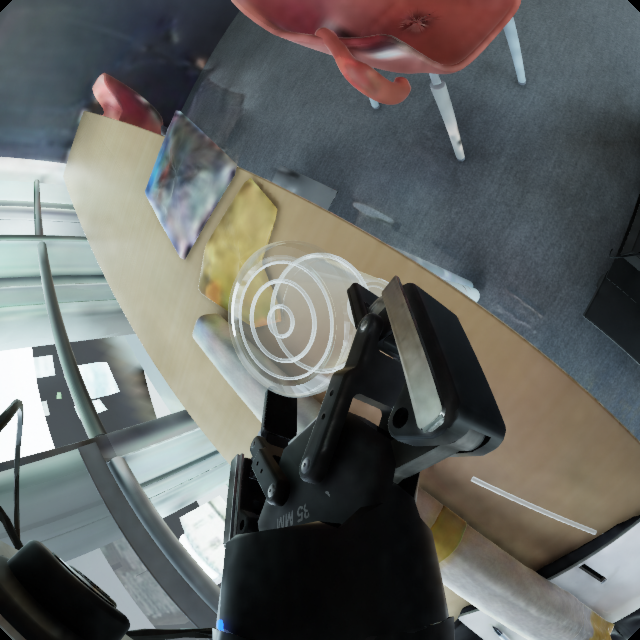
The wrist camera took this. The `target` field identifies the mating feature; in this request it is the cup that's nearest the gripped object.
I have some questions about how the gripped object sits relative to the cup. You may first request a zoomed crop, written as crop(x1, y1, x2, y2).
crop(190, 160, 440, 410)
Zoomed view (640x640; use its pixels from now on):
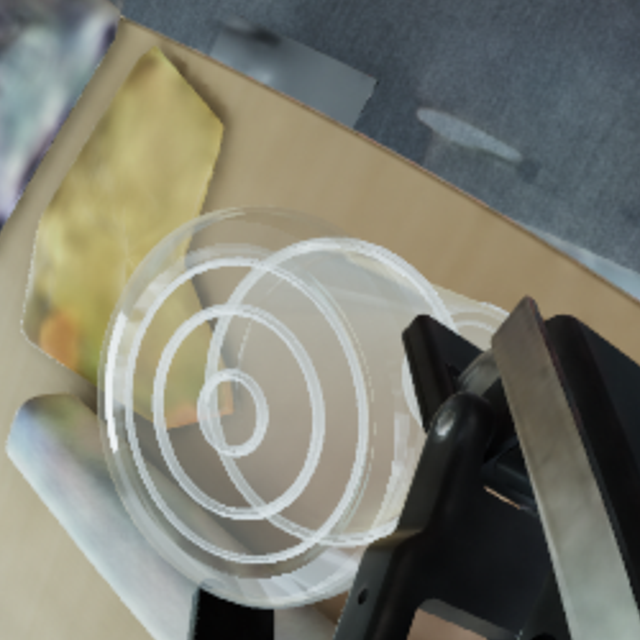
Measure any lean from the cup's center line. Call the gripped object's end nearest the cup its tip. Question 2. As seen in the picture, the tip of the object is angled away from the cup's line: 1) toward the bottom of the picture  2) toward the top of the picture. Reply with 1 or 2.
2
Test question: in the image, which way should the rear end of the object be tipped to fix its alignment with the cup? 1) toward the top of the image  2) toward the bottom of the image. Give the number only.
1
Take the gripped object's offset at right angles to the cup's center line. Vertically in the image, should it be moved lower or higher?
Higher
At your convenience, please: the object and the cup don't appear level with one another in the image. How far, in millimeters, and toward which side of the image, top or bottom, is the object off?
Toward the bottom, 1.9 mm
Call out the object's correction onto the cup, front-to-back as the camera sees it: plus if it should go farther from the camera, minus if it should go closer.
+11.1 mm
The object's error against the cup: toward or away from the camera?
Toward
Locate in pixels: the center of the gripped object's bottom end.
(252,409)
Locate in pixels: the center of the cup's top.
(320,393)
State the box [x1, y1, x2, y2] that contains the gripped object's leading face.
[116, 205, 437, 603]
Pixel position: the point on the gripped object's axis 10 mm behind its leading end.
(226,413)
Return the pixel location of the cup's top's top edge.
(302,239)
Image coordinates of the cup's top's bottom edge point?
(339,547)
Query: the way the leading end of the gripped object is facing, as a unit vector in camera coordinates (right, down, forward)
[0.53, -0.11, 0.84]
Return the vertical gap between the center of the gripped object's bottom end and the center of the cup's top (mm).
47.3 mm
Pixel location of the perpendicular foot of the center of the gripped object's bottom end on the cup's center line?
(217,405)
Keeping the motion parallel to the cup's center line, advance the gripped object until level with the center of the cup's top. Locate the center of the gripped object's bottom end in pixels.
(353,396)
